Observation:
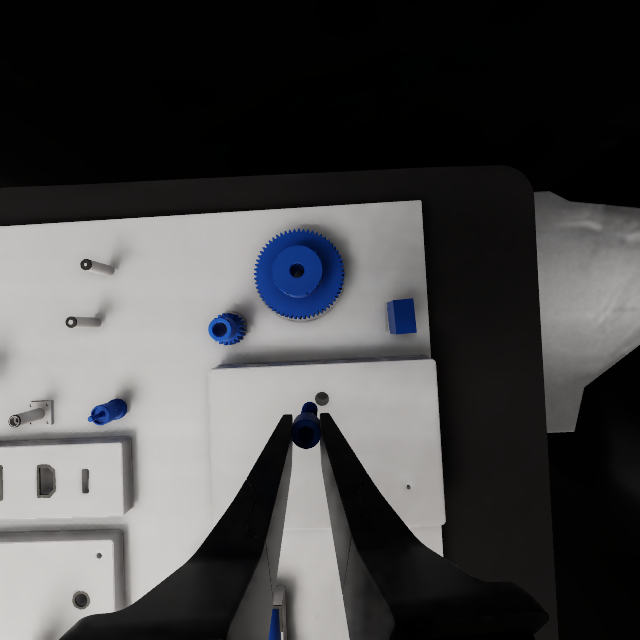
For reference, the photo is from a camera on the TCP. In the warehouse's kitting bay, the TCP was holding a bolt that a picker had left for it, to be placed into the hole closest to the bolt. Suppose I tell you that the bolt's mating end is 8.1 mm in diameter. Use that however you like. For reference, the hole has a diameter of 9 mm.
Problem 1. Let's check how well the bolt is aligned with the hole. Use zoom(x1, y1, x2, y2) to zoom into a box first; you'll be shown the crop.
zoom(260, 350, 360, 450)
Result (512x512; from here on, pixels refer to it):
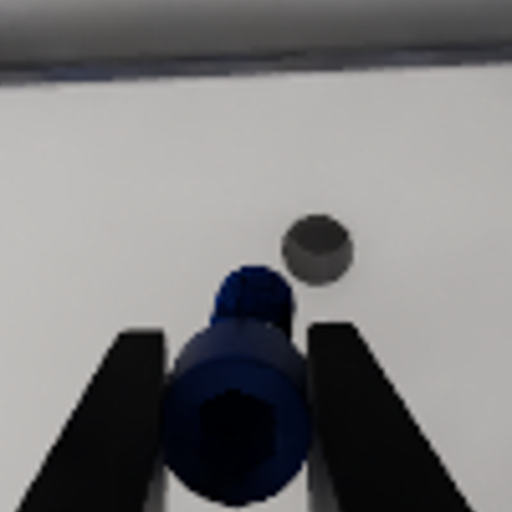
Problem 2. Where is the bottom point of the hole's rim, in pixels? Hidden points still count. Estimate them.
[318, 285]
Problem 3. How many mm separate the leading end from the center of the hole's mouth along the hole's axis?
33.1 mm
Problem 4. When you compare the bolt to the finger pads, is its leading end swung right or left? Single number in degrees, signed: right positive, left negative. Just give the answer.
5.2
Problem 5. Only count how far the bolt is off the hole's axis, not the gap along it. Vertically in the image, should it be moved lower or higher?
Lower
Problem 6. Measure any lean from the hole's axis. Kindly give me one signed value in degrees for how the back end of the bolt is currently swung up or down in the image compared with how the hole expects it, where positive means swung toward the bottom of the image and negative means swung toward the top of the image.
+3.6°
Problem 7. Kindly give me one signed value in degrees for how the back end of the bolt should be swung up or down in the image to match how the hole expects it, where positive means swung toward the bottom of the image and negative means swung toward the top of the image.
-3.6°
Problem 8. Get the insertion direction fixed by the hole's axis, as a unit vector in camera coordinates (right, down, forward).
[0.03, 0.03, 1.00]
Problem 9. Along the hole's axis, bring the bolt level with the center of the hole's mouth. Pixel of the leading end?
[273, 219]
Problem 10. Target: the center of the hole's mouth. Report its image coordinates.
[318, 249]
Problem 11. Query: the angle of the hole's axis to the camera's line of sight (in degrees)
15.5°
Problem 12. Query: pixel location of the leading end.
[255, 301]
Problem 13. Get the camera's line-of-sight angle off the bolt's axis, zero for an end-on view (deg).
21.4°
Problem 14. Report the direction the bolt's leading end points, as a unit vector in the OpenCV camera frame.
[0.02, -0.03, 1.00]
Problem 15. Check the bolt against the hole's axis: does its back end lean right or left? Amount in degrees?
Right, 0.4°
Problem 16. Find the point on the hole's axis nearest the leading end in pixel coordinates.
[310, 339]
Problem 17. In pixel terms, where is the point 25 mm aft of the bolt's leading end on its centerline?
[236, 415]
